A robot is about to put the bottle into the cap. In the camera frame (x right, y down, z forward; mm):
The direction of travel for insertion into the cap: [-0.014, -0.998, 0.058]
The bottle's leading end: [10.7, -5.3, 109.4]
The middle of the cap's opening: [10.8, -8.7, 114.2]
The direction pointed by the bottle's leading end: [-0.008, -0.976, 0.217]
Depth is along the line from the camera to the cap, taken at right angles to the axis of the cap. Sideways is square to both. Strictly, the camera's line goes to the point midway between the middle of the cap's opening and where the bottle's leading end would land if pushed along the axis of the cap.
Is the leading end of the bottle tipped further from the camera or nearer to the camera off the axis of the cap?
Further

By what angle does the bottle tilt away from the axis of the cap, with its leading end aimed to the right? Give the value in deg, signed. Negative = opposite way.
-0.6

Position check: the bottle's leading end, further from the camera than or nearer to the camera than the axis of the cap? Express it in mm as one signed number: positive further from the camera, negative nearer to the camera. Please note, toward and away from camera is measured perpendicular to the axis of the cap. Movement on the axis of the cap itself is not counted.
-5
